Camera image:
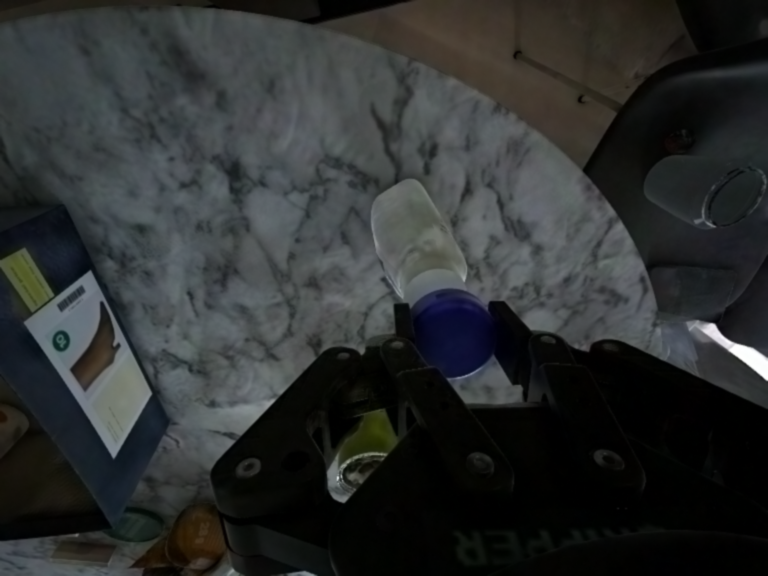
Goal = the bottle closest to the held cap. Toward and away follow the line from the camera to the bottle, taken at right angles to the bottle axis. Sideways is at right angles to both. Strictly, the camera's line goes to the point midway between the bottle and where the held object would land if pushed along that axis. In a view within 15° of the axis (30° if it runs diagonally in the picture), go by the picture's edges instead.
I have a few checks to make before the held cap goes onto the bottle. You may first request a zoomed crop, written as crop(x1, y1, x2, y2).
crop(330, 240, 520, 430)
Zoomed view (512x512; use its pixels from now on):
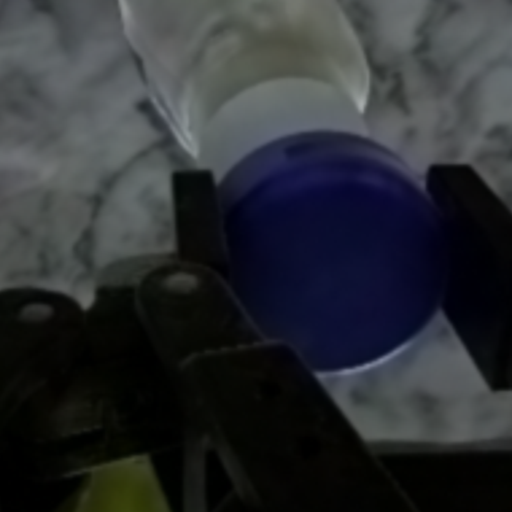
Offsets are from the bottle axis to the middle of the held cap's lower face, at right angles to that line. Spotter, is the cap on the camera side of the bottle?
Yes
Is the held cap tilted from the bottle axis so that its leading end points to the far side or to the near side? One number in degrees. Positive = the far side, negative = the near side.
9.9
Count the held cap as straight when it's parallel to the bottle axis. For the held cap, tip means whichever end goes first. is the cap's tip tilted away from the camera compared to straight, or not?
yes
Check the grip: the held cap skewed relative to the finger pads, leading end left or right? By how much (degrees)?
Right, 0.7 degrees
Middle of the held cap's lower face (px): (314, 231)
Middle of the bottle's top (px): (283, 153)
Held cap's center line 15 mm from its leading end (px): (329, 273)
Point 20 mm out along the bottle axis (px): (303, 207)
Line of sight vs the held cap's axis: 29.2 degrees
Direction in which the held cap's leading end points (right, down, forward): [-0.01, -0.37, 0.93]
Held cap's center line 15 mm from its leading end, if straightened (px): (334, 285)
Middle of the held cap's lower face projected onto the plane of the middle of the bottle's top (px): (277, 131)
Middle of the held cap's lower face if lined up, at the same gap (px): (321, 254)
